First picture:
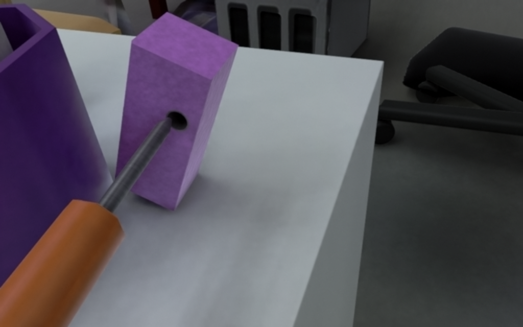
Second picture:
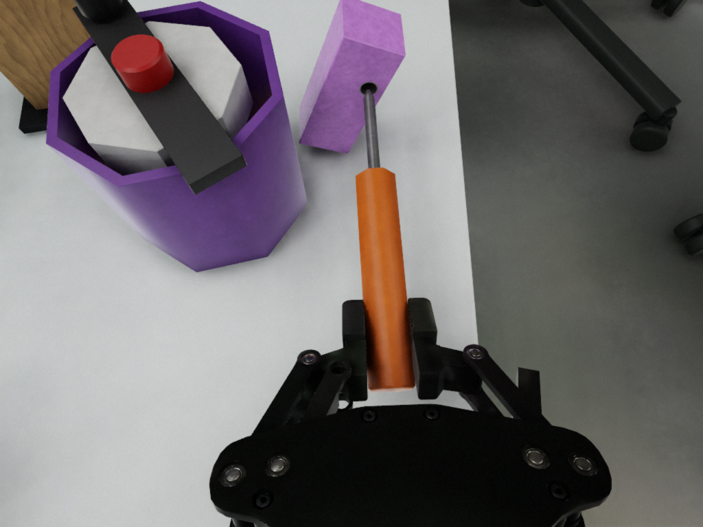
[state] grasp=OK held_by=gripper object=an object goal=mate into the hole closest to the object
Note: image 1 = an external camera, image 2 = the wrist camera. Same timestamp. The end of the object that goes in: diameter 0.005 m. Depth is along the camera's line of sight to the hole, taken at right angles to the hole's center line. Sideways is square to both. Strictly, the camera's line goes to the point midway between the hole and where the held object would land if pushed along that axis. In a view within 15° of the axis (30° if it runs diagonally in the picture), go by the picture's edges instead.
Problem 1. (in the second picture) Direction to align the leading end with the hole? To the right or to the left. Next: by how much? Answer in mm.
0 mm
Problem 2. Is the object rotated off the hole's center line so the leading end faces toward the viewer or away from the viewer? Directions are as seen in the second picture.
Toward
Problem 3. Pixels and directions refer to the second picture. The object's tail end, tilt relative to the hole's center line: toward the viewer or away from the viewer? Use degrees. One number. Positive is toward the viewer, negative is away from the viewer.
-3
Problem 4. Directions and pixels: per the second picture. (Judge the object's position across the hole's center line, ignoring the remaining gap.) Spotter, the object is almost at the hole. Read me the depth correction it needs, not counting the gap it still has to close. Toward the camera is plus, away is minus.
-3 mm
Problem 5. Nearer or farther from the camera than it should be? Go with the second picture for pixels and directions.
nearer
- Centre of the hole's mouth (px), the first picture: [177, 120]
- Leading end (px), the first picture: [169, 119]
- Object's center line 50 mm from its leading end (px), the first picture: [86, 234]
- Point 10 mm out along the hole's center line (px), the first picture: [164, 137]
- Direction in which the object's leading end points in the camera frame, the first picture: [0.27, -0.66, 0.70]
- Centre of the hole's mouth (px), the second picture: [368, 89]
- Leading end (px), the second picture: [368, 90]
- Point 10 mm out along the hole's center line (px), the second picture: [369, 105]
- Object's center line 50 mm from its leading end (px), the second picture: [375, 187]
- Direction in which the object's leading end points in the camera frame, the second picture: [-0.05, -0.94, 0.35]
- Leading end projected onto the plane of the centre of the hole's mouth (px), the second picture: [367, 84]
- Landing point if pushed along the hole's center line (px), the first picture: [174, 113]
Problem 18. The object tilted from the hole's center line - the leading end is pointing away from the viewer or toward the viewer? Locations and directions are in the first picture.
Toward
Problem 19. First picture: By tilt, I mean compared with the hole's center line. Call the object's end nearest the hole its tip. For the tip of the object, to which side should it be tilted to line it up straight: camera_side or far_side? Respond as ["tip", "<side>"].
["tip", "far_side"]
